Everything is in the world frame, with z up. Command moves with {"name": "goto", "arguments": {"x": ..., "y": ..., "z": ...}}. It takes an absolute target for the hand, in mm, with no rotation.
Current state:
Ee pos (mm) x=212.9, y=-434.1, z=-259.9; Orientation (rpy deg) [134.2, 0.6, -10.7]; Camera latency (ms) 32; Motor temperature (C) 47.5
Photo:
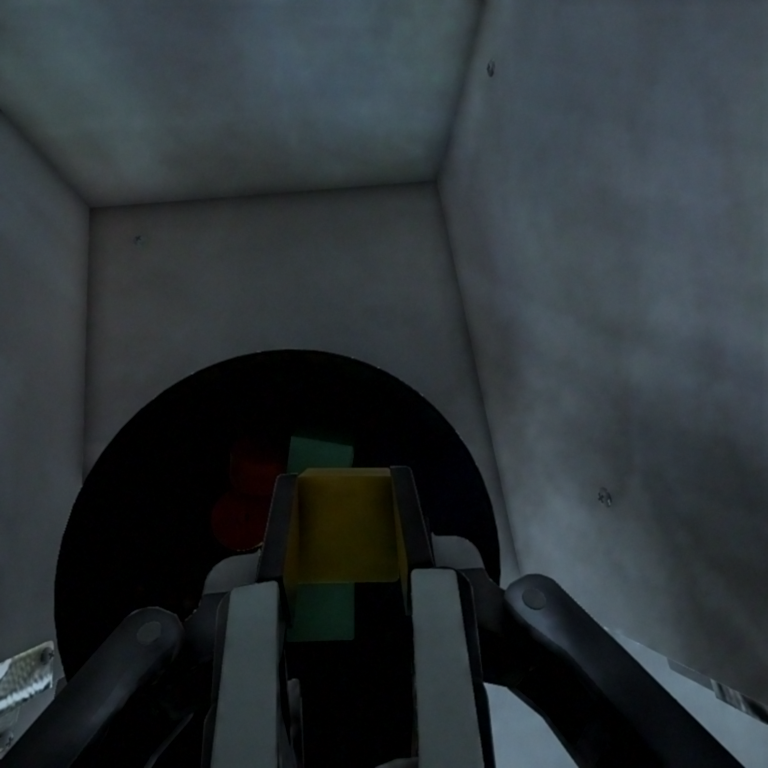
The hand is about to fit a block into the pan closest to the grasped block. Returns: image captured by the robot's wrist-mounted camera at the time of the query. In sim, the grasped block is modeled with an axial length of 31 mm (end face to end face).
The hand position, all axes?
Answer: x=212.9, y=-434.1, z=-259.9

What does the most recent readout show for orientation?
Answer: [134.2, 0.6, -10.7]
